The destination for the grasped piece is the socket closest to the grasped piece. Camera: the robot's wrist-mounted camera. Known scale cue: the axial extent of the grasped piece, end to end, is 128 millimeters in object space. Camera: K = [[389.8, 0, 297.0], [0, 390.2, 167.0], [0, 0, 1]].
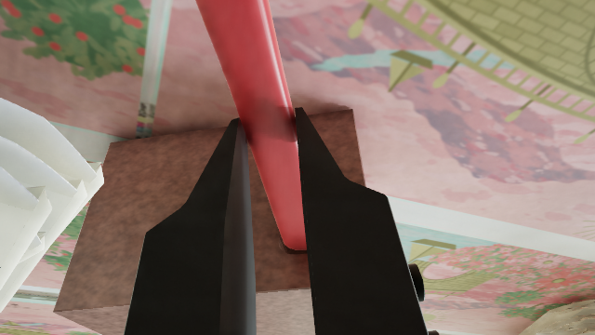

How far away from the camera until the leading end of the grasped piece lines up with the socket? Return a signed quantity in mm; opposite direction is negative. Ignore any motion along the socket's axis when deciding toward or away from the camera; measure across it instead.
4

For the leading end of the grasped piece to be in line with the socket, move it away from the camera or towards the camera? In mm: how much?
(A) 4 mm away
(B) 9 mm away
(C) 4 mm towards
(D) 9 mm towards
A

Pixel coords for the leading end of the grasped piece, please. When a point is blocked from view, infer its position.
(306, 246)

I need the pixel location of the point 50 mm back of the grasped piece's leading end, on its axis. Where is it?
(280, 159)

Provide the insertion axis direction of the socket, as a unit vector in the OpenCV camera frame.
[0.16, 0.59, 0.79]

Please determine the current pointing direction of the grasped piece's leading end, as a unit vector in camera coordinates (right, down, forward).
[0.15, 0.60, 0.79]

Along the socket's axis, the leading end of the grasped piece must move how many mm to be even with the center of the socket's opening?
2 mm

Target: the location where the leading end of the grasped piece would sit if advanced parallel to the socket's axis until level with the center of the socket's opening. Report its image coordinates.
(307, 248)

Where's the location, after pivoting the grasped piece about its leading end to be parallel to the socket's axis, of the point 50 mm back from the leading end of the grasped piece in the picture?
(277, 160)
